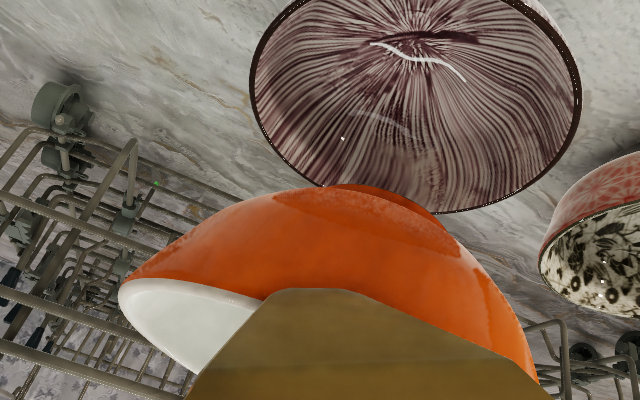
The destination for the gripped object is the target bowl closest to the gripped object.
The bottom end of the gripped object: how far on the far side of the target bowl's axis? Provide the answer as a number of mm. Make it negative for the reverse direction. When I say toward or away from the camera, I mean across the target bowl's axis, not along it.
14
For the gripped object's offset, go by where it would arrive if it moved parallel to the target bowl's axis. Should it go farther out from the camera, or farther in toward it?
Farther in toward the camera, 14 mm.
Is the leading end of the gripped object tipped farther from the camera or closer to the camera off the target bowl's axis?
farther
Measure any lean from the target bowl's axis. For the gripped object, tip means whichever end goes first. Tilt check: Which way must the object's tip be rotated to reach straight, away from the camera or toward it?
The tip must be rotated 2° toward the camera.
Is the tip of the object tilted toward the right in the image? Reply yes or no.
yes
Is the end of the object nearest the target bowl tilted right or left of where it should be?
right
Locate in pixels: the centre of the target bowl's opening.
(400, 126)
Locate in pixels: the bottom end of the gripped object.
(377, 233)
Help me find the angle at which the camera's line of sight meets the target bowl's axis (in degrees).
46°
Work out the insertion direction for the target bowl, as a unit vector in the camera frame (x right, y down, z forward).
[0.23, -0.81, 0.54]
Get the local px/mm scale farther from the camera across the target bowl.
2.0
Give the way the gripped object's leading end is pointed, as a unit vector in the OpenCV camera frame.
[0.37, -0.75, 0.54]
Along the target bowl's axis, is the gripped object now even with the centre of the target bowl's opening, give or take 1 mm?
no
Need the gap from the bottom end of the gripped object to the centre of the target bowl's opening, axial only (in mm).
38 mm
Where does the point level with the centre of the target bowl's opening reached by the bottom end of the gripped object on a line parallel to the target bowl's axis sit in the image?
(392, 150)
